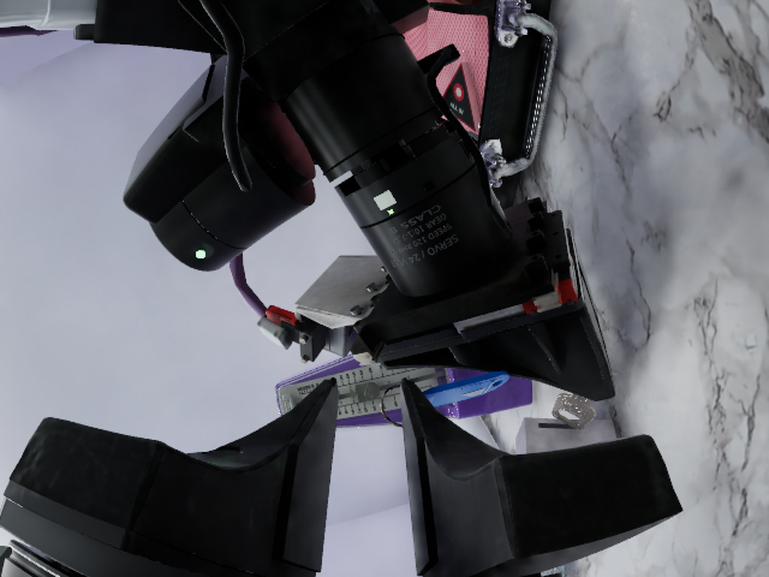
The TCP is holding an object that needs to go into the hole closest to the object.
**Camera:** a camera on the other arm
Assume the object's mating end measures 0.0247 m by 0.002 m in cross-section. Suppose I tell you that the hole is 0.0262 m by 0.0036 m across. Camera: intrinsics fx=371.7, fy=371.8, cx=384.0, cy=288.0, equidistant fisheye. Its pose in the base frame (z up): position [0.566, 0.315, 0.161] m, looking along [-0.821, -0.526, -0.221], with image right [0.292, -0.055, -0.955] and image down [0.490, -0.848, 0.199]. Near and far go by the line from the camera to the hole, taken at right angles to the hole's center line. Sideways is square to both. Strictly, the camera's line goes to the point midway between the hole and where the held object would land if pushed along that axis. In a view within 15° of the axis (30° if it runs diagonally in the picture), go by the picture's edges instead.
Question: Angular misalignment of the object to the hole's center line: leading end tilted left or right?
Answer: Left
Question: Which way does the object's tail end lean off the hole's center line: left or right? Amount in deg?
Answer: Right, 5°
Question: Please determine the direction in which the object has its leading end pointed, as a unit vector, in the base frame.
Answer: [-0.10, -0.99, 0.08]
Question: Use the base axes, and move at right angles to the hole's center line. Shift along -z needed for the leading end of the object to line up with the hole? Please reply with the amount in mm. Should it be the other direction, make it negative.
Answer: -4
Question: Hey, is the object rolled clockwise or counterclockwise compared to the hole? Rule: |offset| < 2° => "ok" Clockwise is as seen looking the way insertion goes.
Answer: Clockwise
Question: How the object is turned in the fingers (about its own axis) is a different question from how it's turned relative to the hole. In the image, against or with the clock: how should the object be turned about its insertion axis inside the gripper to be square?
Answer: against the clock
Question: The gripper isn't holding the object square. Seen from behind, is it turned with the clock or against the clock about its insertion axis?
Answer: It's turned with the clock.
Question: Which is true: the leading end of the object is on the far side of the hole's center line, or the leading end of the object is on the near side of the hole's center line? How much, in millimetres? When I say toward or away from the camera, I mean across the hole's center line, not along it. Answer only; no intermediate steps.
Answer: Far side, 3 mm
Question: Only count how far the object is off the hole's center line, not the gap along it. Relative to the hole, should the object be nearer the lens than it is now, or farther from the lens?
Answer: Nearer
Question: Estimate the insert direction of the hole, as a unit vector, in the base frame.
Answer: [-0.05, -1.00, 0.00]
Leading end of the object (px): [565, 422]
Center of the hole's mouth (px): [559, 426]
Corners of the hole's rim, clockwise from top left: [538, 422], [578, 424], [579, 429], [538, 427]
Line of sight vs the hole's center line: 39°
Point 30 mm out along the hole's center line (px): [574, 394]
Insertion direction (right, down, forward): [0.04, 0.82, 0.57]
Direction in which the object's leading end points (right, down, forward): [-0.05, 0.81, 0.59]
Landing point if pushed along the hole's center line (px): [564, 425]
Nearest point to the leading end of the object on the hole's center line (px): [560, 423]
